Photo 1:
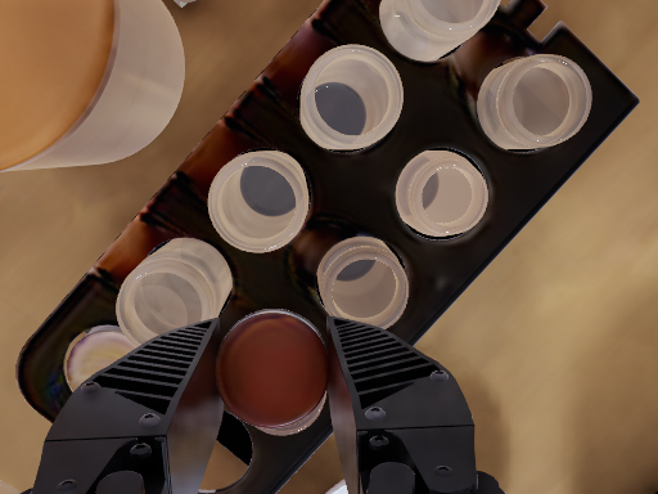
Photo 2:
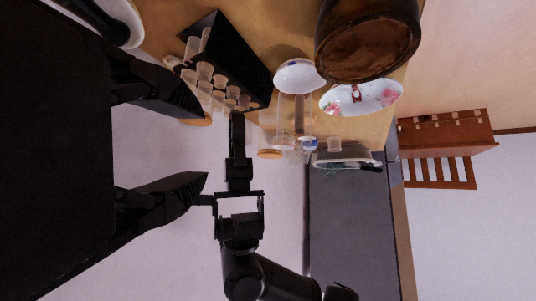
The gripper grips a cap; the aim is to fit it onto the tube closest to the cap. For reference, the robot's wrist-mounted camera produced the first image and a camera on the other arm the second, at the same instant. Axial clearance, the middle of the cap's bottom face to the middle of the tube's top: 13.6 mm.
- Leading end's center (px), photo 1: (273, 364)
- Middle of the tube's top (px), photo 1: (281, 395)
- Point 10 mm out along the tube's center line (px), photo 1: (280, 408)
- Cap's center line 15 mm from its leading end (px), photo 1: (272, 370)
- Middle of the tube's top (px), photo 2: (243, 108)
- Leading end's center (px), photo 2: (236, 113)
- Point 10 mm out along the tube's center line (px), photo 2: (242, 112)
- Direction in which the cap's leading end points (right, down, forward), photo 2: [0.24, -0.92, 0.30]
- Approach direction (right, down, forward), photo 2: [0.05, -0.97, 0.23]
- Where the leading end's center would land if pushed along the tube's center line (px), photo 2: (237, 107)
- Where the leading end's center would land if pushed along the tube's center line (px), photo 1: (275, 350)
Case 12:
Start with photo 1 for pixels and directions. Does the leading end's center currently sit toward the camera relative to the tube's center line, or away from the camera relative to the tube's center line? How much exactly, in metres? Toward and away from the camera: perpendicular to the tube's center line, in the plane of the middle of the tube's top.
Toward, 0.0139 m
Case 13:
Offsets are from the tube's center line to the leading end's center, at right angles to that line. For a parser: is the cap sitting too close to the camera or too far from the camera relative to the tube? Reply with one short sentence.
It is too close to the camera.
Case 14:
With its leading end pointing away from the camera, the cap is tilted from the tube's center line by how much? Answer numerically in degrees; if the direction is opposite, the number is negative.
11
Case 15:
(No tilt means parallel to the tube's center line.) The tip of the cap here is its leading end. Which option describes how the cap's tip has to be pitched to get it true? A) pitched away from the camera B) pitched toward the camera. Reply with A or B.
B
